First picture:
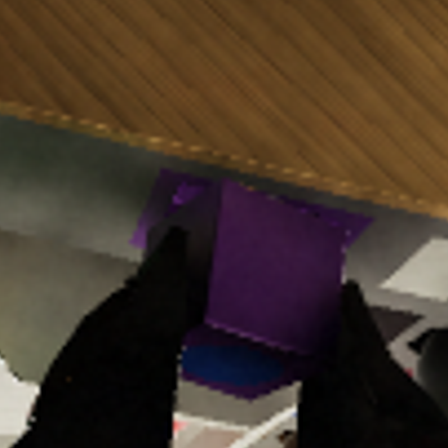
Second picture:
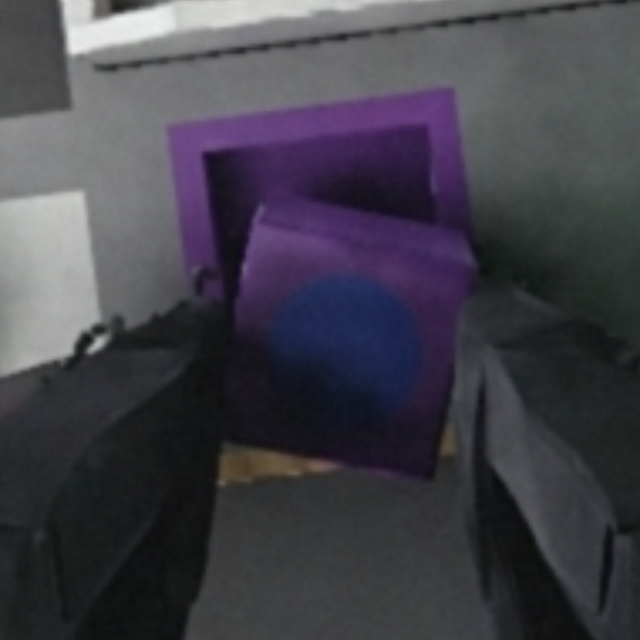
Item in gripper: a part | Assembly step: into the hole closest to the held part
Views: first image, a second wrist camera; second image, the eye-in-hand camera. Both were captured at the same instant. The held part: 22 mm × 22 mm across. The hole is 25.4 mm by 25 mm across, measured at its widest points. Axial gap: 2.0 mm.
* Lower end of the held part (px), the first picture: (245, 228)
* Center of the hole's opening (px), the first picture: (244, 232)
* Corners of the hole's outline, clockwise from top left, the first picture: (181, 182), (348, 222), (299, 275), (151, 241)
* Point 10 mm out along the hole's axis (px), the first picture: (235, 292)
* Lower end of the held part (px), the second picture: (346, 309)
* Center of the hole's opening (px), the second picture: (328, 250)
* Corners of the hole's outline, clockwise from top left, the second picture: (201, 150), (430, 124), (455, 350), (226, 376)
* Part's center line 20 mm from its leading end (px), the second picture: (344, 348)
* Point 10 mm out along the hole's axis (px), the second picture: (326, 256)
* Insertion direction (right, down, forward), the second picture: [0.01, 0.01, 1.00]
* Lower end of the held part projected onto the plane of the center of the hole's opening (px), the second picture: (346, 307)
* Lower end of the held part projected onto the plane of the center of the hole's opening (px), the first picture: (247, 216)
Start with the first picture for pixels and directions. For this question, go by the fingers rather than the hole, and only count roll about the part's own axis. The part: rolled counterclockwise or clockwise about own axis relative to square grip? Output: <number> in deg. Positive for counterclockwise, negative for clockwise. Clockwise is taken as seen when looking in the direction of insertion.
-11
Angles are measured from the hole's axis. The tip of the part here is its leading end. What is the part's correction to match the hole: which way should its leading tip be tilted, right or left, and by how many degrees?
Right, 2 degrees
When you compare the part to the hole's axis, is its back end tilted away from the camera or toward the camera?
Toward
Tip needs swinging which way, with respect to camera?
Toward the camera.
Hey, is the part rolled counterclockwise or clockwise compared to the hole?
Clockwise
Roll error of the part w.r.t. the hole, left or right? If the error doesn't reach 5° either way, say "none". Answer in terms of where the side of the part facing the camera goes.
Right
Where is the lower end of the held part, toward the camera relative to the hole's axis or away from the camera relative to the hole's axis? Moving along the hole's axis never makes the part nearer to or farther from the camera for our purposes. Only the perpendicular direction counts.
Toward
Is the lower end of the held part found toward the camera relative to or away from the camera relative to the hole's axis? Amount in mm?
Toward, 7 mm
